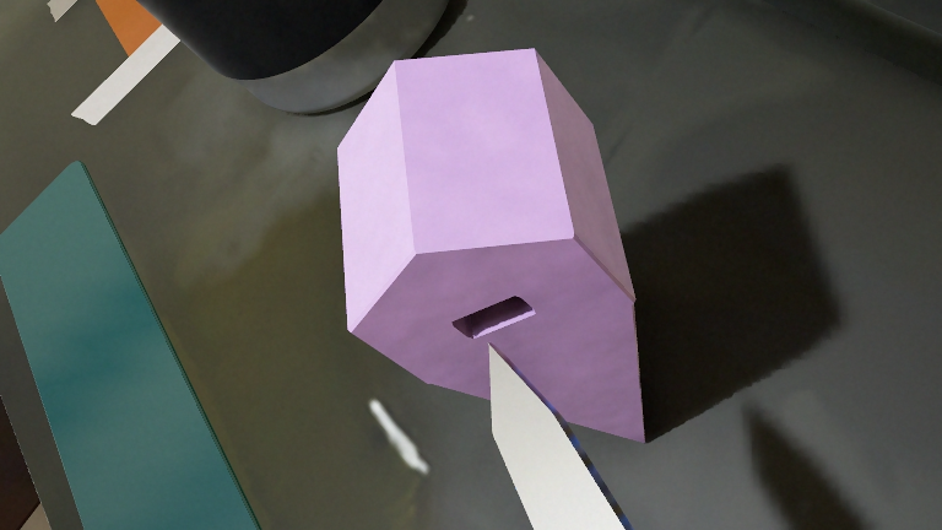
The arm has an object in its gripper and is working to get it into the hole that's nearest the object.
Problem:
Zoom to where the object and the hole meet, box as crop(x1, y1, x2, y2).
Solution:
crop(330, 260, 600, 530)
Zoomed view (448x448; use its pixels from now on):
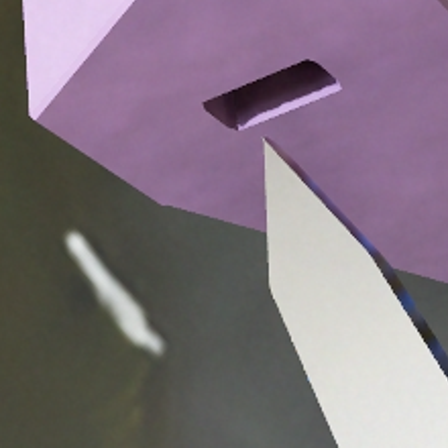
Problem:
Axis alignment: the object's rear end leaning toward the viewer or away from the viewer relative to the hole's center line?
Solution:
toward
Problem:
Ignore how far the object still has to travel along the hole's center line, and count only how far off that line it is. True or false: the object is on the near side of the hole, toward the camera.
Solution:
True
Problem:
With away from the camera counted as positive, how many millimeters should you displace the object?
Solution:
2 mm
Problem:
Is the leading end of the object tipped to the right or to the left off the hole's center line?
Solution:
left
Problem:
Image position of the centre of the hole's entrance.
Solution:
(271, 96)
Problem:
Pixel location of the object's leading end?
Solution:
(271, 140)
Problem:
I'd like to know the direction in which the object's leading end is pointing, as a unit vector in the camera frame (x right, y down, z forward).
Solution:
[-0.31, -0.71, 0.63]
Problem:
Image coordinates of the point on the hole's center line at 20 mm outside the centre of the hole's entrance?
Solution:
(302, 300)
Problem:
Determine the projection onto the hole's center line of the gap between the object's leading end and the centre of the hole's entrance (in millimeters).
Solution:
6
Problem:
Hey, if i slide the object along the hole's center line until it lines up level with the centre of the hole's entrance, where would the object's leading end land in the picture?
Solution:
(262, 83)
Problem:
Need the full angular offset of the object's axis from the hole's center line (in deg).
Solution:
13.1
